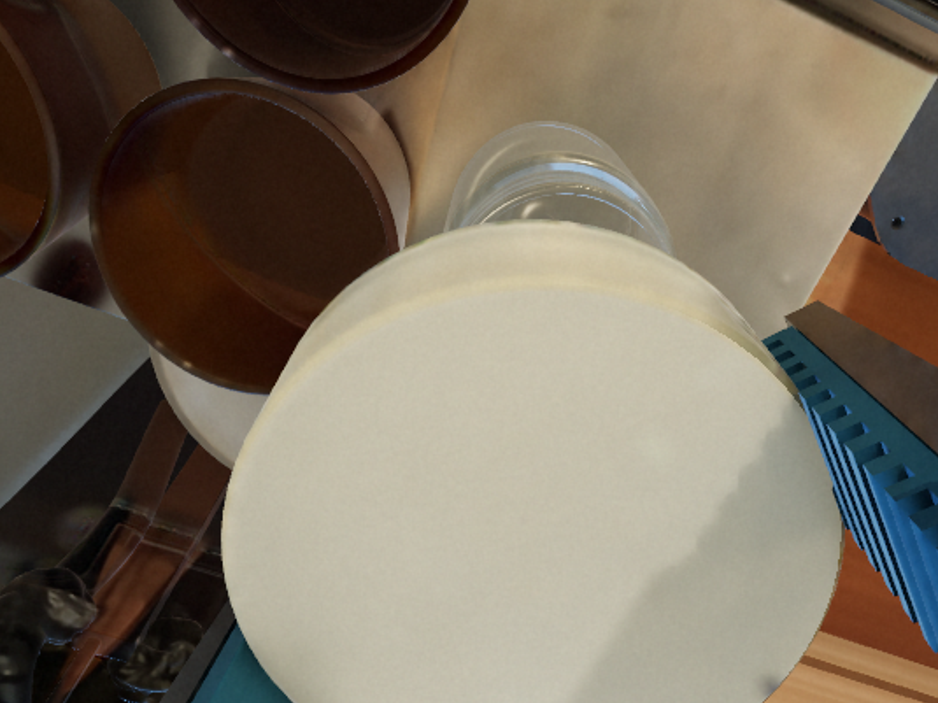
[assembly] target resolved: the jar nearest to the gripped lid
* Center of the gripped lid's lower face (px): (528, 488)
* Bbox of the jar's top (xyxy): [442, 184, 678, 421]
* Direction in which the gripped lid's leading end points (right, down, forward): [-0.03, -0.56, 0.83]
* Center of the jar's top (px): (561, 312)
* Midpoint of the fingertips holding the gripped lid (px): (535, 518)
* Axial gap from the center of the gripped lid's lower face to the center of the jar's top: 0.107 m
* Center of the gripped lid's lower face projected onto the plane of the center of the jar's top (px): (515, 260)
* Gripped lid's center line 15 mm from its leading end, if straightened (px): (532, 557)
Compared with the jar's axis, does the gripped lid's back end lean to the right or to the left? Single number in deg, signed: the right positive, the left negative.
0
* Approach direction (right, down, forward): [-0.02, -0.55, 0.83]
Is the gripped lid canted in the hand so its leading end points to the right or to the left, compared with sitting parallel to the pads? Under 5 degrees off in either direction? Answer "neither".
neither
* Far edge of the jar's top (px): (574, 420)
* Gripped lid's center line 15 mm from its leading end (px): (533, 558)
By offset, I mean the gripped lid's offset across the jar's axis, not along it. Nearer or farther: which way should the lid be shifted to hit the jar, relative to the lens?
Farther
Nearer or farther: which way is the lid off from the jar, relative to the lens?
Nearer
